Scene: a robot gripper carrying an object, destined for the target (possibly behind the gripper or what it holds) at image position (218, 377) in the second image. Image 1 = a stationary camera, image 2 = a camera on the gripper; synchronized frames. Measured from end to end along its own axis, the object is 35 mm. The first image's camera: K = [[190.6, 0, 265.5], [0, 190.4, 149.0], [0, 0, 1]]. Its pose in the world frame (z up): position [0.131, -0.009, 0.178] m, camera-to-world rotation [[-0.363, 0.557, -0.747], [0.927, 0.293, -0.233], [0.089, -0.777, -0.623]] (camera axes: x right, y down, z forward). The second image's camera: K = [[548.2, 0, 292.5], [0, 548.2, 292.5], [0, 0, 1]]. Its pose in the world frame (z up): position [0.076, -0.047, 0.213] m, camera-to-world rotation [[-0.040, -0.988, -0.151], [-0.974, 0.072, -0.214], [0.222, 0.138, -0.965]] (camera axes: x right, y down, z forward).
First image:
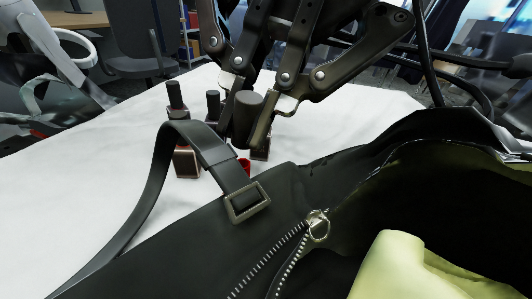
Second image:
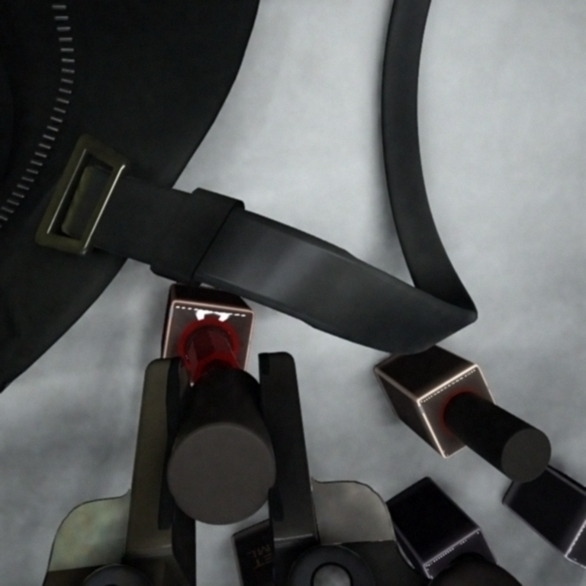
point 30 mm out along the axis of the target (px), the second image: (231, 419)
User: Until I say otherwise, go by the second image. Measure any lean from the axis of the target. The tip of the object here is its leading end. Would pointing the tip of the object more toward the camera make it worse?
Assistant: No
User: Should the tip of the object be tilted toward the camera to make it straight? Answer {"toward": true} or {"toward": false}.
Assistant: {"toward": true}
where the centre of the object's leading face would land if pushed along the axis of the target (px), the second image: (217, 376)
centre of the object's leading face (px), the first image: (242, 141)
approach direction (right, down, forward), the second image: [-0.22, -0.14, 0.97]
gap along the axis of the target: 21 mm
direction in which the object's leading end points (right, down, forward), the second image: [-0.10, -0.12, 0.99]
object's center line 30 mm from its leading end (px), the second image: (222, 462)
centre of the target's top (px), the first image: (242, 163)
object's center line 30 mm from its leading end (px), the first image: (248, 104)
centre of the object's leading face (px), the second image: (226, 404)
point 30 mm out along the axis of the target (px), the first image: (243, 130)
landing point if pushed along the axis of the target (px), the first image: (242, 163)
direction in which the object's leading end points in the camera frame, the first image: [-0.19, 0.72, 0.67]
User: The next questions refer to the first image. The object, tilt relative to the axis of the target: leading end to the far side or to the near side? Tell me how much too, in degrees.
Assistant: far side, 5°
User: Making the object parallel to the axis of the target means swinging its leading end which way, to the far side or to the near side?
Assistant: near side
